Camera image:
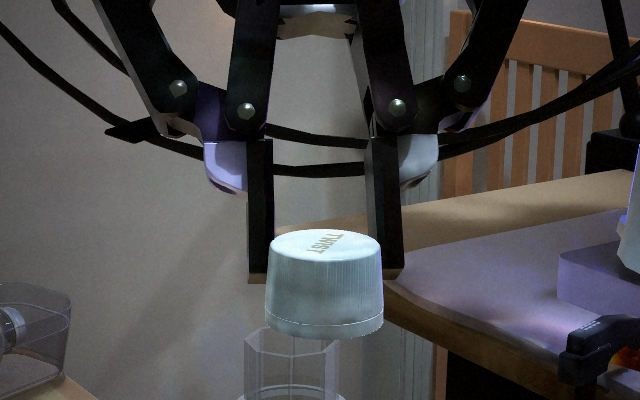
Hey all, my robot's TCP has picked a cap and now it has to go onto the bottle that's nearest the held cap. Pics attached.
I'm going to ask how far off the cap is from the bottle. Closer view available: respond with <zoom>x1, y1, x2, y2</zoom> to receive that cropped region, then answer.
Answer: <zoom>230, 80, 550, 400</zoom>
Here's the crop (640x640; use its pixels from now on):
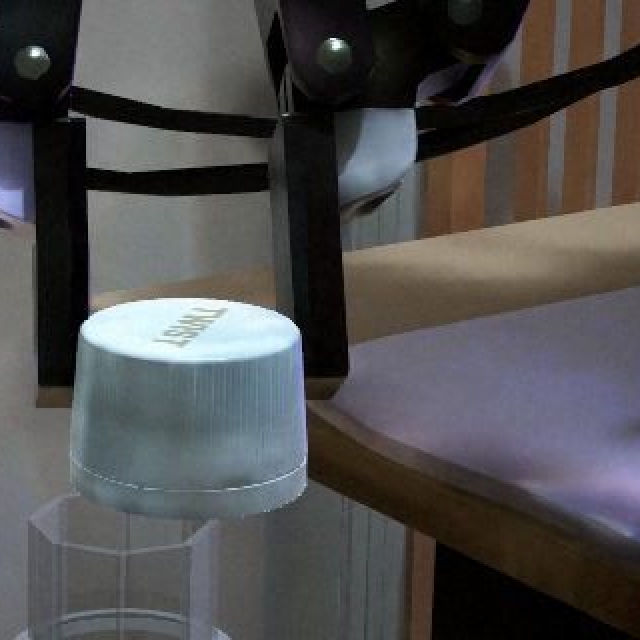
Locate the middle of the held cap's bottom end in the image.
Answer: (188, 478)
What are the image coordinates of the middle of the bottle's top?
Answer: (124, 519)
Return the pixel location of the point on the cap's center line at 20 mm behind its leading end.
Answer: (191, 337)
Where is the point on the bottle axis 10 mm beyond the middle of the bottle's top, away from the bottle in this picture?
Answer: (125, 452)
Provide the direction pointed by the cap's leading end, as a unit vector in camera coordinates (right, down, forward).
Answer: [-0.02, 0.97, 0.26]
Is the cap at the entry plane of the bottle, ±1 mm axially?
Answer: no
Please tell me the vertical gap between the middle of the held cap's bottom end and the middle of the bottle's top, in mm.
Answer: 9.9 mm
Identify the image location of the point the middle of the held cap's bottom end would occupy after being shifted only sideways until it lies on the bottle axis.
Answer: (125, 453)
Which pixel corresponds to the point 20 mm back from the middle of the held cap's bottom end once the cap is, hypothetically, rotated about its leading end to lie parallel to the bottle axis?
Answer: (190, 337)
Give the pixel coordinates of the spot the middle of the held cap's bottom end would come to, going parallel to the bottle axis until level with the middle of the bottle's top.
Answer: (187, 546)
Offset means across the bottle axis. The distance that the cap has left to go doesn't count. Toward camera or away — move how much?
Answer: 10.0 mm away from the camera.
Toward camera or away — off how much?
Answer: 10.0 mm toward the camera.
